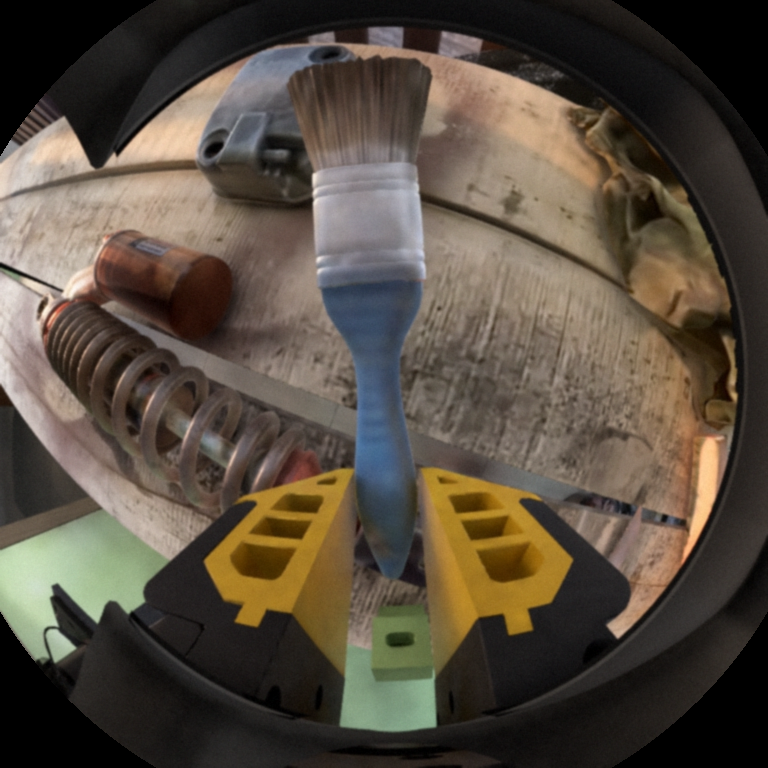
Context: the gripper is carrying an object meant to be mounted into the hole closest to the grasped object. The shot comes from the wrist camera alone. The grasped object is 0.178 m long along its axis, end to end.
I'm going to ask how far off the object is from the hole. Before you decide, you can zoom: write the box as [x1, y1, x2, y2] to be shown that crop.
[300, 500, 500, 700]
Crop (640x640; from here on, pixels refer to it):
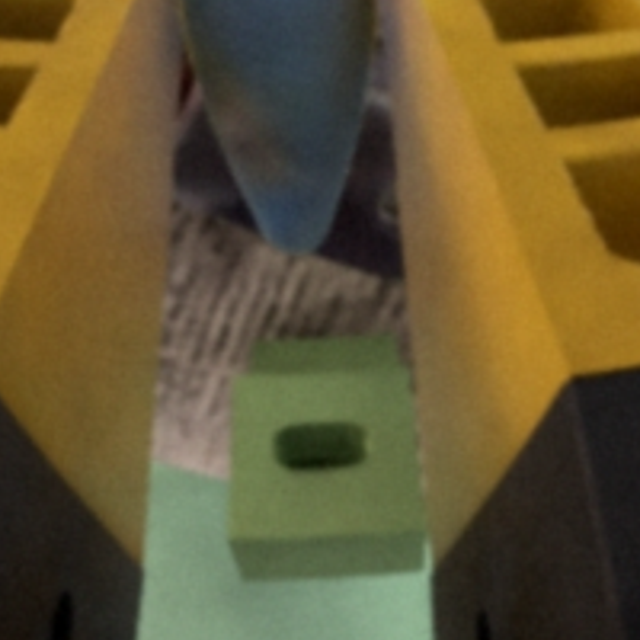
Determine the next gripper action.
Swing the object's rear end 3° towards the camera, pivoting on its leading end. Move the object 8 mm towards the camera. Then slide it straight in.
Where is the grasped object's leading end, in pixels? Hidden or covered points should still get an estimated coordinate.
[297, 247]
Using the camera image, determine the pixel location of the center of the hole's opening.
[321, 445]
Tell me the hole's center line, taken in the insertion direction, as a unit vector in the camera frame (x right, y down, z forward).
[0.08, 0.95, 0.29]
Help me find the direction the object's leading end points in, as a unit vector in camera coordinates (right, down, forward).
[0.06, 0.97, 0.24]
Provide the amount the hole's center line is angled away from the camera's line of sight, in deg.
26°
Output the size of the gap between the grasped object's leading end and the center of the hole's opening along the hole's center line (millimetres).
42 mm
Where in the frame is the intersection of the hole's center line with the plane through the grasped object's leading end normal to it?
[304, 298]
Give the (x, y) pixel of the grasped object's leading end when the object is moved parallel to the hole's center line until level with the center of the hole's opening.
[314, 401]
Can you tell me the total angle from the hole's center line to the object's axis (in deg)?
3°
